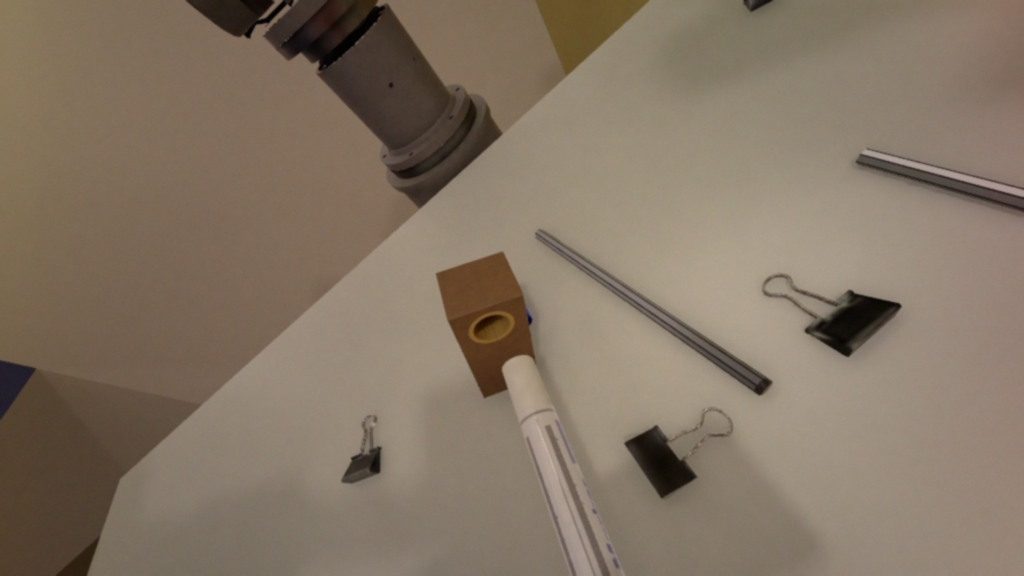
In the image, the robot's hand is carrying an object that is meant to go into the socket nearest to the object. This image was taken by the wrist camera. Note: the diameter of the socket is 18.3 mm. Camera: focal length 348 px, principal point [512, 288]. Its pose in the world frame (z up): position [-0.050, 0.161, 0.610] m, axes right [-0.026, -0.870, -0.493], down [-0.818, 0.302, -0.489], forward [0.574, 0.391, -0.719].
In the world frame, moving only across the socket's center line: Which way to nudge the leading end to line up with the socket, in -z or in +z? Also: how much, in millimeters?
+z, 2.7 mm
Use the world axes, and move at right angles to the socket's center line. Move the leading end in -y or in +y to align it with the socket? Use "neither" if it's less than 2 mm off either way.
+y
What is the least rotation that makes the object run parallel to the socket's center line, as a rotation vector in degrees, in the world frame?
[0, -1, 0]
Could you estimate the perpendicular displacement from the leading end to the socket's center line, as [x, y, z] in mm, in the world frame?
[-1.4, 4.1, 2.7]
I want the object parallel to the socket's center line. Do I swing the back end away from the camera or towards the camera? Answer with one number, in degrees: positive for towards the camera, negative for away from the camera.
-1
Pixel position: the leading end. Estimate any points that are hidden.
[517, 364]
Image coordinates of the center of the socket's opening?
[492, 327]
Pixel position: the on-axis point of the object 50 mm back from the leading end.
[562, 484]
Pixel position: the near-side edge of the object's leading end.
[514, 355]
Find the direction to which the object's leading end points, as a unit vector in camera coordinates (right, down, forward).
[-0.30, -0.67, 0.68]
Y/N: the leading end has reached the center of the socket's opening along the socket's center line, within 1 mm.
no
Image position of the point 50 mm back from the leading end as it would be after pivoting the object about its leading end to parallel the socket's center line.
[563, 484]
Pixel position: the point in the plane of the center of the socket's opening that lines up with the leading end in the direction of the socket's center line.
[502, 325]
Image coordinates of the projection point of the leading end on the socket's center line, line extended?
[506, 367]
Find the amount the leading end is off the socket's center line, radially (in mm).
5.2 mm
